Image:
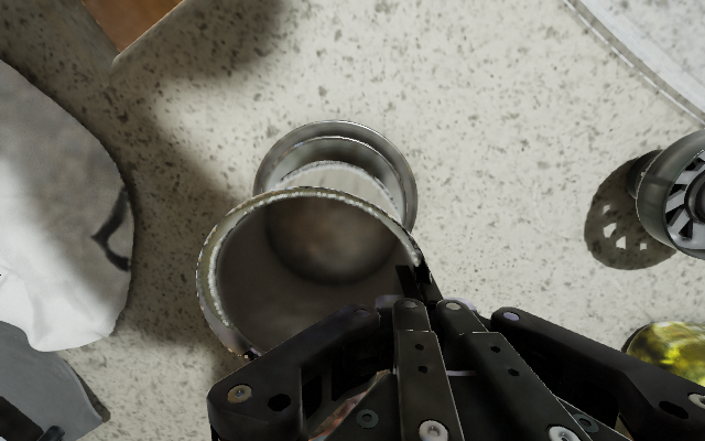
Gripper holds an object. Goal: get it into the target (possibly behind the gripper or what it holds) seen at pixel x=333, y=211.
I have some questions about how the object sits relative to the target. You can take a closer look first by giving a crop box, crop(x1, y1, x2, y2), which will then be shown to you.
crop(230, 110, 470, 350)
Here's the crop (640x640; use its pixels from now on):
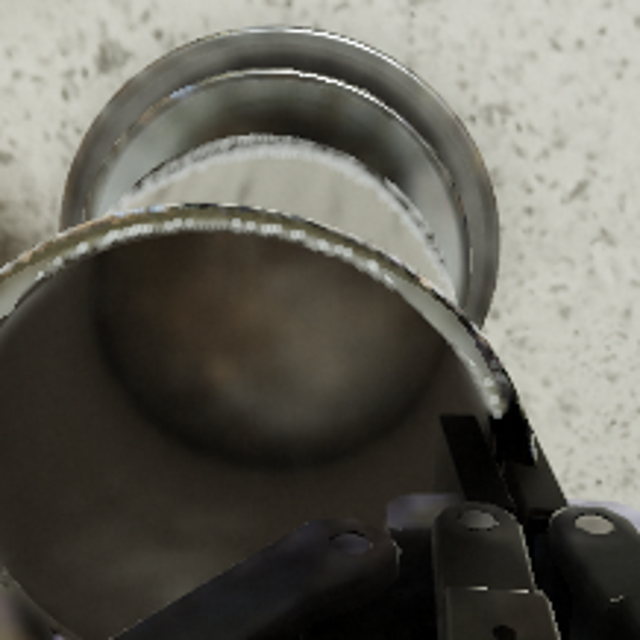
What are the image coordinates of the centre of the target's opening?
[274, 271]
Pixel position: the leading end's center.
[269, 311]
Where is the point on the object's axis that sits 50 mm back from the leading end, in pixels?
[244, 413]
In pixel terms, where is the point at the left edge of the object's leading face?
[95, 274]
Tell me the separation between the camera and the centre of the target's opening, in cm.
25.6 cm
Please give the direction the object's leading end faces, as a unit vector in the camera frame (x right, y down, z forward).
[0.04, -0.38, 0.92]
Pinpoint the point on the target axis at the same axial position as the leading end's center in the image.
[265, 312]
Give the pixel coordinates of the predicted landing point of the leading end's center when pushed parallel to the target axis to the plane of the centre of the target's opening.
[278, 270]
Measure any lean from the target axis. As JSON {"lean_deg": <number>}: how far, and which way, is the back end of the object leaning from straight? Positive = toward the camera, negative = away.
{"lean_deg": -4}
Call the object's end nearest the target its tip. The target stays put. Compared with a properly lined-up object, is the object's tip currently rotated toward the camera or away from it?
The tip is rotated 4° toward the camera.
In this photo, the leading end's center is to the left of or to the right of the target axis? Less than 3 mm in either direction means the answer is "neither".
neither
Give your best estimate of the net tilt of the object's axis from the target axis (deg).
4°
